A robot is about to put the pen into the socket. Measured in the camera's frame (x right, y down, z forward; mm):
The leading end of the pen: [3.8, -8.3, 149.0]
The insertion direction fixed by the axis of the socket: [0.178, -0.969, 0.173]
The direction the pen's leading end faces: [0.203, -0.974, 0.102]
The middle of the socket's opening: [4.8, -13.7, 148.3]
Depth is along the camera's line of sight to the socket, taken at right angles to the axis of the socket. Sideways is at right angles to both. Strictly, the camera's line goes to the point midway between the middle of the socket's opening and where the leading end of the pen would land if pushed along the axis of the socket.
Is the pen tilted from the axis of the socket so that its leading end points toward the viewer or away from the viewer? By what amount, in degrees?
Toward, 4 degrees
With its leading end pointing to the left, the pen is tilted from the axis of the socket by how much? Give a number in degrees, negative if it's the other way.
-1
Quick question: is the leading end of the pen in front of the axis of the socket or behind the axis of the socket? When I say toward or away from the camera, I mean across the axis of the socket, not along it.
Behind
